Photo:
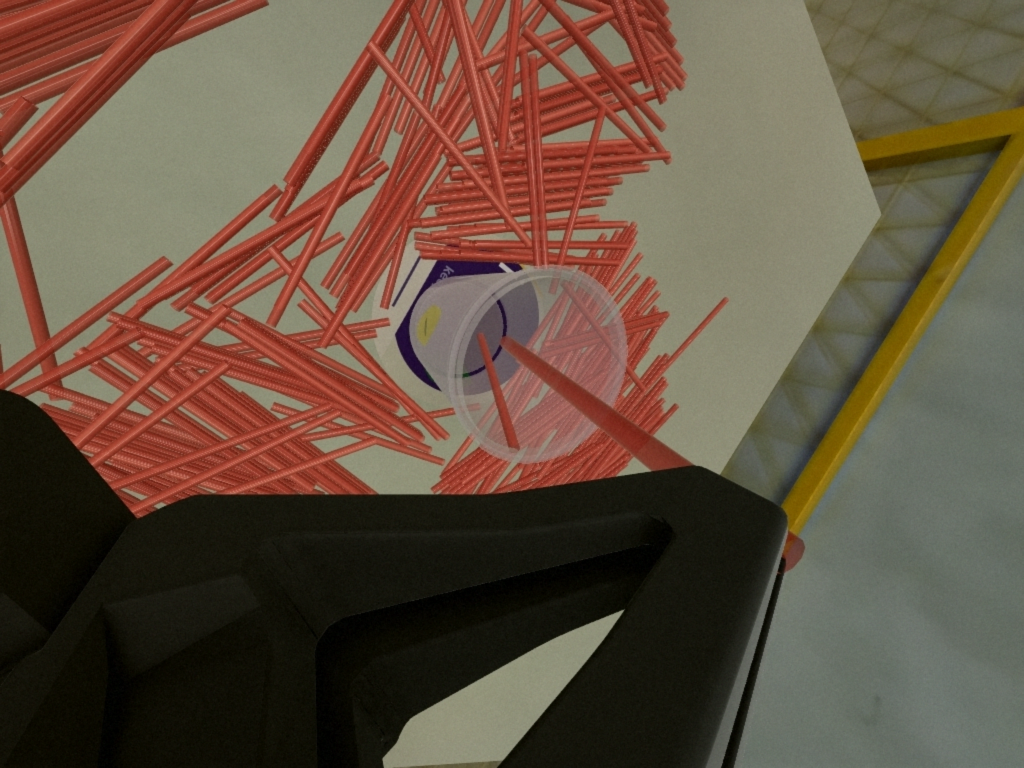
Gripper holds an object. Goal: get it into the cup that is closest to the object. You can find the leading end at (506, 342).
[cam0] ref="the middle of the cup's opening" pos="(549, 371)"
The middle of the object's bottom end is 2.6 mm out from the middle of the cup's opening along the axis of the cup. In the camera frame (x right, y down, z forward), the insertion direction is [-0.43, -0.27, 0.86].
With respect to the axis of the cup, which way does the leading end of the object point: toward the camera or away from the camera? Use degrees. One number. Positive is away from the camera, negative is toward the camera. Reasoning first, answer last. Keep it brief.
If it were straight, the object would be seen about 27° from end-on
It's seen about 21° from end-on
Its rear end leans 27 - 21 = 6° toward the camera, so its leading end points away from the camera
Answer: 6
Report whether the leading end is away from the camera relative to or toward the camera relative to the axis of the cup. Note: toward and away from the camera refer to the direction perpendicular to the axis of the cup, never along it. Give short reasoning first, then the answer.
Leading end at (506, 342), cup at (549, 371)
Gap along the axis ≈ 2.6 mm
Pushed straight in, it lands at (503, 341)
Its miss has a component of 53.9 px toward the camera
Scale that way ≈ 1.94 px/mm
Offset = 53.9 / 1.94 = 27.8 mm
Answer: Toward
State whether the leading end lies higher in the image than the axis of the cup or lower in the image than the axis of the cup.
Higher
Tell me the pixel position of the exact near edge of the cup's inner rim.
(471, 336)
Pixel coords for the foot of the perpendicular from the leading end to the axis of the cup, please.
(552, 372)
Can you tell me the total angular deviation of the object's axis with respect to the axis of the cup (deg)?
8°
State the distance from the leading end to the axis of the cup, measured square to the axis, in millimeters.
28.0 mm
